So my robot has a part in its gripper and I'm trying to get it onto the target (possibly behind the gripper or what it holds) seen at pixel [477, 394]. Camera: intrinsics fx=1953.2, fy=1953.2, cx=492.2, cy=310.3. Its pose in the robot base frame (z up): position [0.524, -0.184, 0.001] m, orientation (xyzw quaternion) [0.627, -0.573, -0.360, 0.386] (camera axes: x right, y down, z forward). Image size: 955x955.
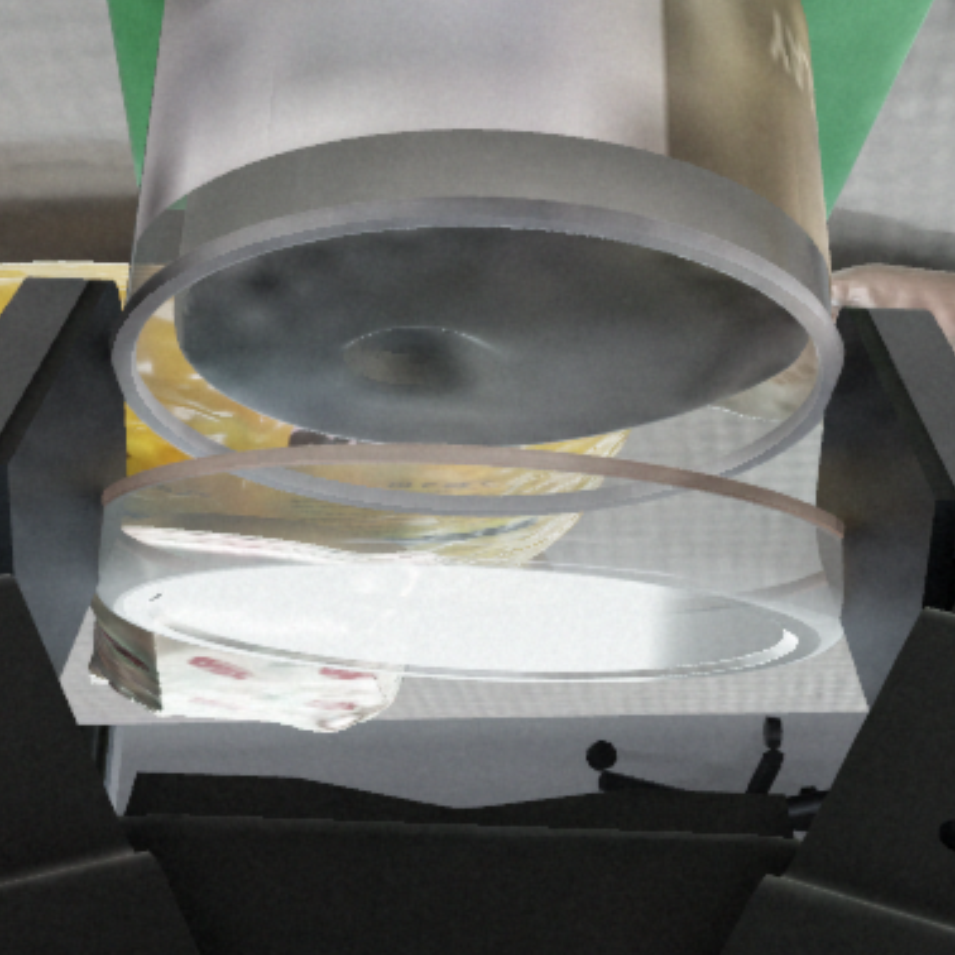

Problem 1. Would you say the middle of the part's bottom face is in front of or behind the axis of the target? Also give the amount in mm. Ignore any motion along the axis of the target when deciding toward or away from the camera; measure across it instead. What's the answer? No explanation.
behind, 10 mm
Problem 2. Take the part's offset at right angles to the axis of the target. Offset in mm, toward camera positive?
-10 mm
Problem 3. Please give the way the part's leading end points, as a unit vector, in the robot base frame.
[0.14, -0.03, -0.99]
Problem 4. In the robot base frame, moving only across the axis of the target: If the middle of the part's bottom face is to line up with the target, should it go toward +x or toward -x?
+x
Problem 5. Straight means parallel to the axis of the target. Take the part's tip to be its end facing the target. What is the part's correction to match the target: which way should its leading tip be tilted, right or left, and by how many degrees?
Left, 2 degrees
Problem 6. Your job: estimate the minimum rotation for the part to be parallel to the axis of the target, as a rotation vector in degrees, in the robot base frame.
[2, 8, 0]
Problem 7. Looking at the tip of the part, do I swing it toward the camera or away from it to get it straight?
Away
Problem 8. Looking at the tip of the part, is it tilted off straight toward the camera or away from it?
Toward
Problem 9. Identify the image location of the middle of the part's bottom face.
(476, 537)
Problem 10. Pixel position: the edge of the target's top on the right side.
(844, 399)
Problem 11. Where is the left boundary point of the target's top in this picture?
(109, 389)
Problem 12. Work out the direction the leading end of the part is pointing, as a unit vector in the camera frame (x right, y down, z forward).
[0.05, -0.95, 0.31]
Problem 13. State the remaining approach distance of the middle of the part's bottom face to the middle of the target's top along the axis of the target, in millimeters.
9 mm
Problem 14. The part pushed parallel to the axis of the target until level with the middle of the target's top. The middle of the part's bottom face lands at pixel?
(477, 443)
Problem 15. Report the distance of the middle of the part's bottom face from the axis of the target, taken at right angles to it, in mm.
10 mm
